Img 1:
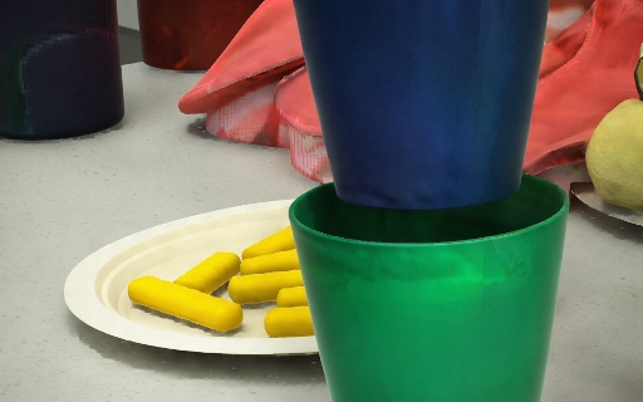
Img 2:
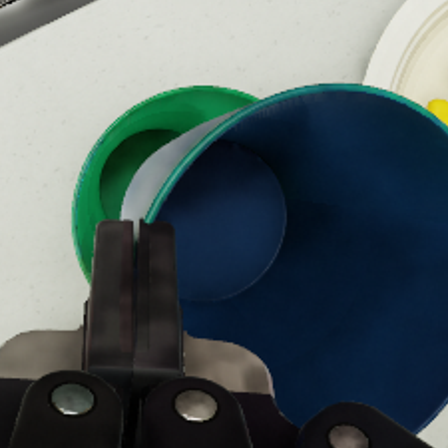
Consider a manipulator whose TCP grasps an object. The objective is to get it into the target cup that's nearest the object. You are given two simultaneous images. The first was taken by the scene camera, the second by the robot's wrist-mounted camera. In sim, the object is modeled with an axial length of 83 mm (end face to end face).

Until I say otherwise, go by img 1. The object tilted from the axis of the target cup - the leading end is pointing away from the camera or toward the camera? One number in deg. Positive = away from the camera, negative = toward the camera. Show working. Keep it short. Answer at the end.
If it were straight, the object would be seen about 74° from end-on
It's seen about 78° from end-on
Its tail end leans 78 - 74 = 4° away from the camera, so its leading end points toward the camera
So: -4
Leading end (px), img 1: (427, 190)
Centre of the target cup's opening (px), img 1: (428, 202)
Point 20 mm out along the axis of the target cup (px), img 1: (425, 133)
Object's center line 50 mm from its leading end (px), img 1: (422, 12)
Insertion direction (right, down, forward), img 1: [0.06, 0.96, 0.27]
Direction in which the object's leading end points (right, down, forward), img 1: [0.04, 0.97, 0.22]
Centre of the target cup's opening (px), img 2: (204, 218)
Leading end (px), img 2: (206, 220)
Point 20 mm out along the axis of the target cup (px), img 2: (222, 230)
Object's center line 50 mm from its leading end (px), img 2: (270, 259)
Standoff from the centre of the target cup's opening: 3.6 mm
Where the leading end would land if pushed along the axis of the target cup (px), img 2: (203, 218)
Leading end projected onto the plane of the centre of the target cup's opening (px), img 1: (428, 203)
